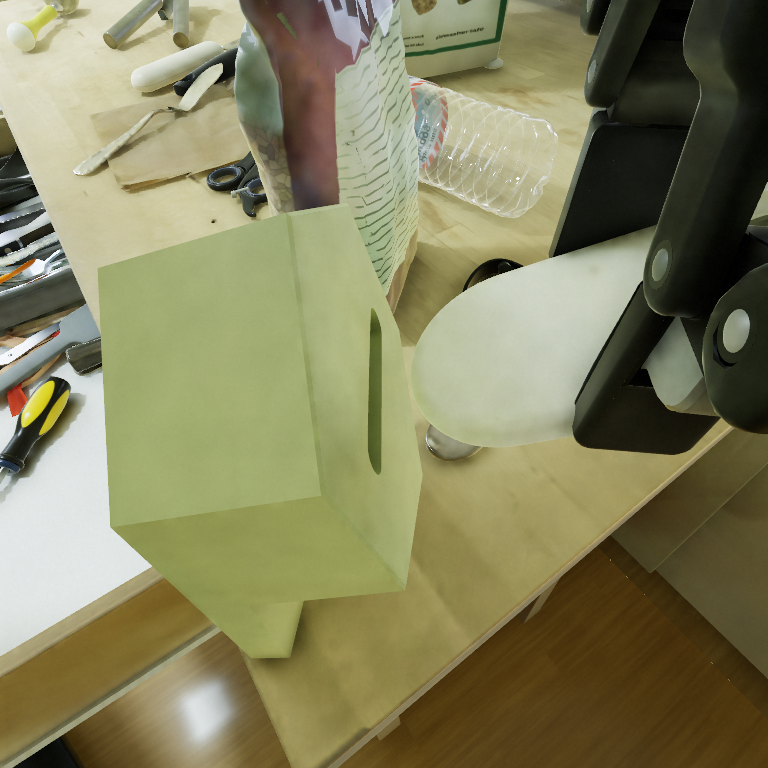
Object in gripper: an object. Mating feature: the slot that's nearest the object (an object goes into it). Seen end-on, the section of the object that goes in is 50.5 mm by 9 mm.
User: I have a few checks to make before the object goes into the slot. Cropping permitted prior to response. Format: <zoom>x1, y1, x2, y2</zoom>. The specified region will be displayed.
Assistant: <zoom>280, 180, 640, 540</zoom>
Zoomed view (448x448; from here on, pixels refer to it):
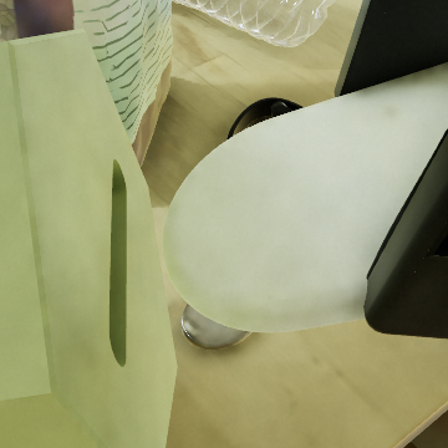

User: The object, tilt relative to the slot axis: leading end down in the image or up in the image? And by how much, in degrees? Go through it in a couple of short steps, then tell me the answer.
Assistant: Leading end at [164, 242]
30 mm back along its center line: [310, 204]
If it were straight, that would be at [314, 213]
The difference has a component of 8.8 px up in the image
At about 5.28 px/mm, that's 8.8 / 5.28 = 1.7 mm
Its rear end leans asin(1.7 / 30) = 3° that way, so its leading end points down in the image
Final answer: down, 3°

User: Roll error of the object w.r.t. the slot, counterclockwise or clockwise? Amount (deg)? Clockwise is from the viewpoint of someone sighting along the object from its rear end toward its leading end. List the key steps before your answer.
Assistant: Across its leading end, its midline runs from [161, 275] to [167, 212]
Matched to the slot, that would run from [162, 276] to [167, 211]
So it's rolled about 1° clockwise
Final answer: clockwise, 1°

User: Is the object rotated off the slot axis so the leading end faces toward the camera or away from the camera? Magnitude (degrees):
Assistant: away, 13°
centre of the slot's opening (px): [118, 251]
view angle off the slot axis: 76°
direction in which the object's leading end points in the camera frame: [-0.87, 0.23, 0.44]
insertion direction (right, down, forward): [-0.95, 0.19, 0.23]
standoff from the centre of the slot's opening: 9.7 mm
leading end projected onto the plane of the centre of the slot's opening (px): [119, 251]
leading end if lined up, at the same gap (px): [164, 242]
